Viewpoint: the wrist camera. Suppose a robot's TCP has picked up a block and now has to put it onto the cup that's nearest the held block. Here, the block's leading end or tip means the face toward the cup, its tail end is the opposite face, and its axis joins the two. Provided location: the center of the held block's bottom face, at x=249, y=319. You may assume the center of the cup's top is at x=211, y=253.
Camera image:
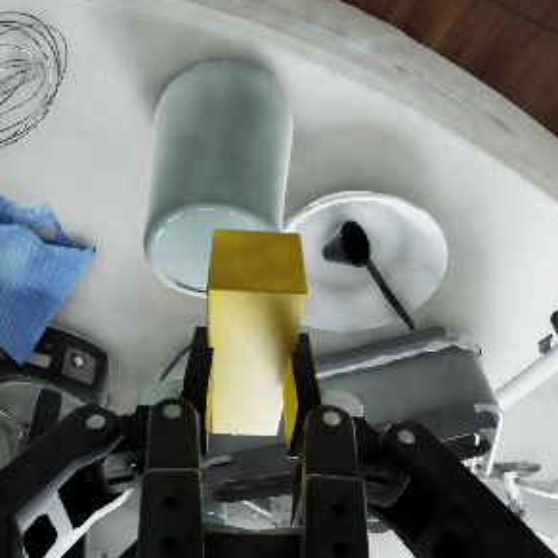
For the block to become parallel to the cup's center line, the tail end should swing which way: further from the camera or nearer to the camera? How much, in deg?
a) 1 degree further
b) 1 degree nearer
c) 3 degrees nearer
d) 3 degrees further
d
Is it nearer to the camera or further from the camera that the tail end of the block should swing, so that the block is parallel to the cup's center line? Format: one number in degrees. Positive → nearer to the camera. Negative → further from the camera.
-3
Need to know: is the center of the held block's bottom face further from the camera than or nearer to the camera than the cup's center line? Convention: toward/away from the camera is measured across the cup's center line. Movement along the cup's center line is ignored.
Further
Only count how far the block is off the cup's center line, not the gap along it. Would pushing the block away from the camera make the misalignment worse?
Yes
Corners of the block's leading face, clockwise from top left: x=213, y=227, x=301, y=231, x=274, y=382, x=214, y=380
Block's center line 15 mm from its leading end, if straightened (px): x=249, y=352
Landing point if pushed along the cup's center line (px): x=249, y=260
